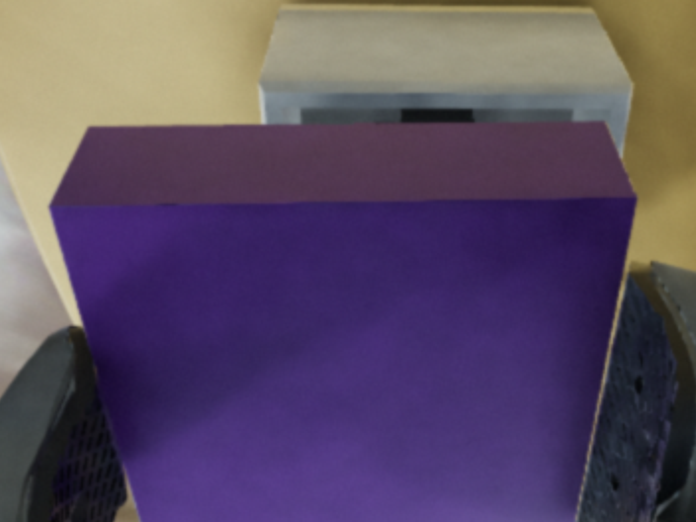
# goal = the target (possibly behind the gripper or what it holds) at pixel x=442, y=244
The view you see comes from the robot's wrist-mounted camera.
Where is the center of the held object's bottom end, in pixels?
[358, 314]
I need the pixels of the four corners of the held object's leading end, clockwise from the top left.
[87, 124], [606, 120], [554, 450], [169, 462]
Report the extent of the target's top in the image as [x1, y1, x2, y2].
[257, 87, 635, 371]
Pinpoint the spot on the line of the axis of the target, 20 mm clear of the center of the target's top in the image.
[449, 319]
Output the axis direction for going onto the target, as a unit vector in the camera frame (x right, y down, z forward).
[-0.04, -0.55, 0.83]
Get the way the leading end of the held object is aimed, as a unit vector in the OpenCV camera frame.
[-0.06, -0.60, 0.80]
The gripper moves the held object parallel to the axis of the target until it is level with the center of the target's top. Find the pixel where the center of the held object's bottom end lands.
[362, 237]
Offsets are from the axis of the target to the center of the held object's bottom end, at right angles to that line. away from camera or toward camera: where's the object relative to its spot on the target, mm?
toward camera, 2 mm
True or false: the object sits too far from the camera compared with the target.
False
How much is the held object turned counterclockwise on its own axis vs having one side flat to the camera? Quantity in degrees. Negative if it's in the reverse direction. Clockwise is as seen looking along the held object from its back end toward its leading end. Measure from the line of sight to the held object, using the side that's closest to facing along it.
2.4
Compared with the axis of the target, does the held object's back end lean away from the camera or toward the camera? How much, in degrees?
3.2 degrees away
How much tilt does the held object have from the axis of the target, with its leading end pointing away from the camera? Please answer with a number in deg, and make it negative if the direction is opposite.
-3.2
